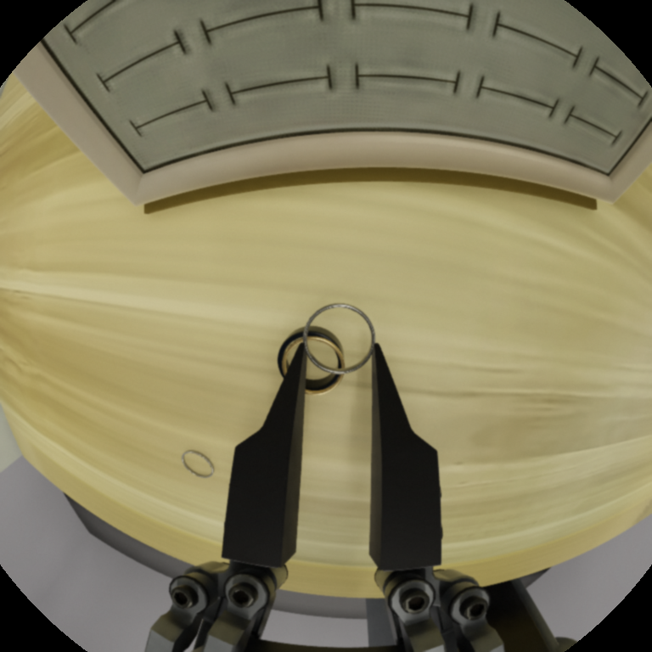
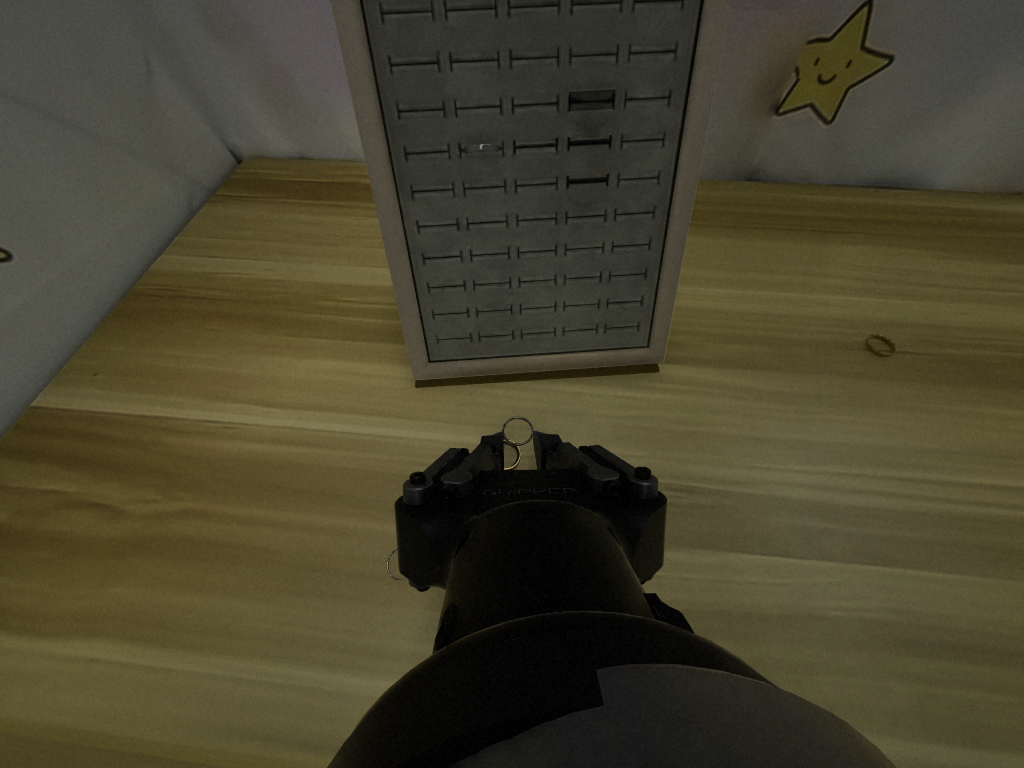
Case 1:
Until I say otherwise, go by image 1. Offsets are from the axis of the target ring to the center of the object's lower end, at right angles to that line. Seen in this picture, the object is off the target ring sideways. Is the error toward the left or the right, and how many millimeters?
Toward the right, 6.2 mm
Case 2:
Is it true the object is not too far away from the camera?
Yes
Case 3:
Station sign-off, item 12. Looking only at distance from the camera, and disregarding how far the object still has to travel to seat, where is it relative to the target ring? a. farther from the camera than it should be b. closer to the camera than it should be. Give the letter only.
b
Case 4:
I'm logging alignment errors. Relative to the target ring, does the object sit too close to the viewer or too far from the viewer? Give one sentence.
It sits too close to the viewer.
